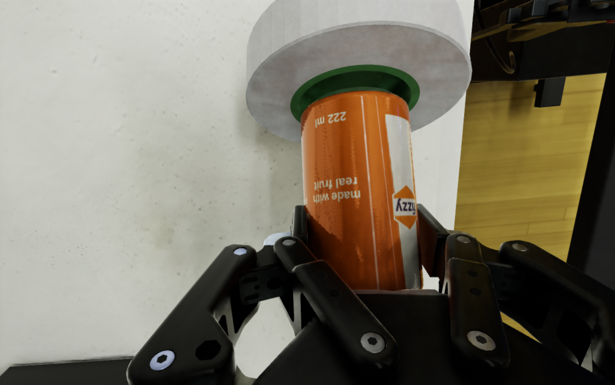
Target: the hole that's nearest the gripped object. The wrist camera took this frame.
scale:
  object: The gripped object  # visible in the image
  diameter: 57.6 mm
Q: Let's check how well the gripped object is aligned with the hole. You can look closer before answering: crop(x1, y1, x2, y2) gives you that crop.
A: crop(160, 0, 530, 370)
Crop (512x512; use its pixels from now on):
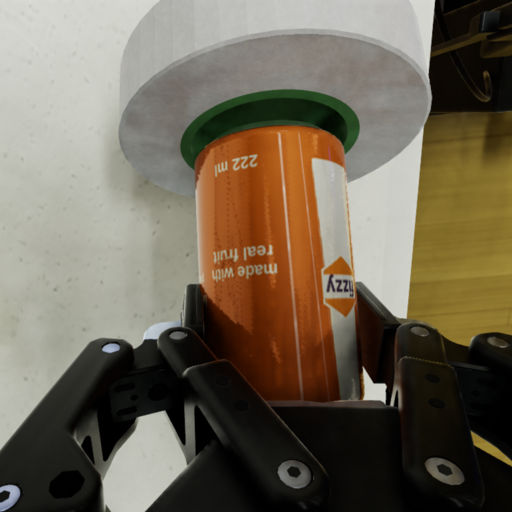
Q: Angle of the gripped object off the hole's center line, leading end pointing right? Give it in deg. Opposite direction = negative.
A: 1
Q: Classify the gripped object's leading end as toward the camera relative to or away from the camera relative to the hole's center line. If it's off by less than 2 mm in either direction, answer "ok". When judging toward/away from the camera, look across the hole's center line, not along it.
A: Toward
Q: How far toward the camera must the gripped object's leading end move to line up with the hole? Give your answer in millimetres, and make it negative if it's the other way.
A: -6.4
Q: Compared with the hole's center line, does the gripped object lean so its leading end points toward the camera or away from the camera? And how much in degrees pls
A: Toward, 8°
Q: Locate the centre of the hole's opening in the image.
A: [267, 146]
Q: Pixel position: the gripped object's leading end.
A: [266, 146]
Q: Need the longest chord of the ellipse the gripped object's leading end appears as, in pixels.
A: 125 px
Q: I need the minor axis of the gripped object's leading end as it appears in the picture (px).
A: 48 px
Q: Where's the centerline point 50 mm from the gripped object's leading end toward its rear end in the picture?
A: [274, 272]
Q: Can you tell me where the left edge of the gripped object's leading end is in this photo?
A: [206, 153]
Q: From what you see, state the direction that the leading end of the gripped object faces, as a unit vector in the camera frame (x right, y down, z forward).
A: [-0.04, -0.99, 0.11]
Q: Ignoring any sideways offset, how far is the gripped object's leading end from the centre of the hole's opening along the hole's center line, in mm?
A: 3.5 mm
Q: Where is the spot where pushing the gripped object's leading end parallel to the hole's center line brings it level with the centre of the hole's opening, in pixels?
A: [265, 138]
